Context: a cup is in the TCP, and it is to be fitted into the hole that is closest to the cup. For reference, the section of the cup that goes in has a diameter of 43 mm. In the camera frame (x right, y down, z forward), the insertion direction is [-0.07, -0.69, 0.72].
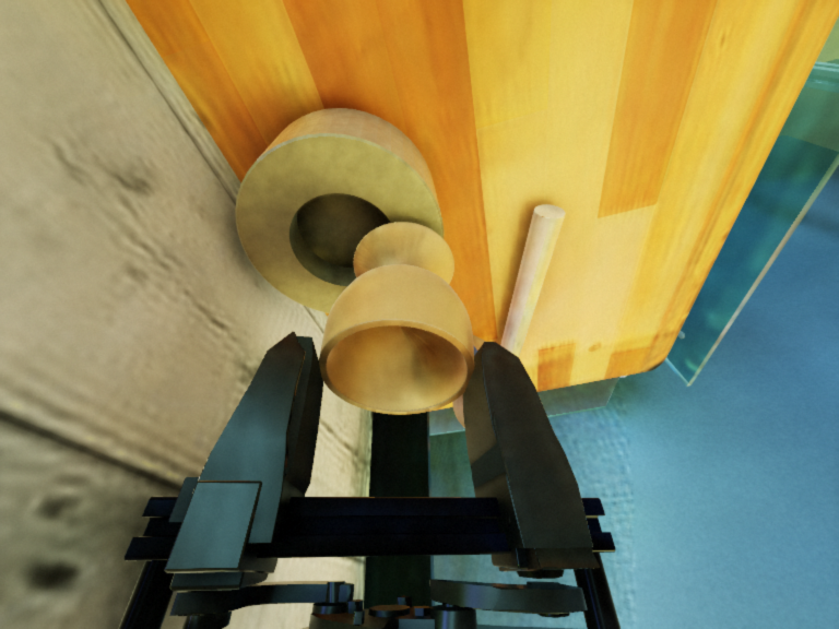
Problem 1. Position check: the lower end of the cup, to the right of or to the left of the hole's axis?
Right
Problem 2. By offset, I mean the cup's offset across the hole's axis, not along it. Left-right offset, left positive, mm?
-25.4 mm
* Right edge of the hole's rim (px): (397, 250)
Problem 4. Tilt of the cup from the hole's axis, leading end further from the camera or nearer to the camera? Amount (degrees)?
0°
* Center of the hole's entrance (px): (344, 245)
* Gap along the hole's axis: 2.9 mm
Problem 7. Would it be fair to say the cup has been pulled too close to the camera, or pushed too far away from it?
pushed
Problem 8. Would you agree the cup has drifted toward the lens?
No
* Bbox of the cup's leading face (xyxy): [354, 220, 453, 302]
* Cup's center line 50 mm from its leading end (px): (398, 355)
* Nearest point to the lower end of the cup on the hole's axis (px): (344, 249)
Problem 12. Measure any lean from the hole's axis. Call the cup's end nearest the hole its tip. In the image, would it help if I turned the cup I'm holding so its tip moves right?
No
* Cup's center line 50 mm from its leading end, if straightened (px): (409, 356)
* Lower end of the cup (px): (404, 265)
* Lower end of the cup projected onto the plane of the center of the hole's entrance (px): (404, 262)
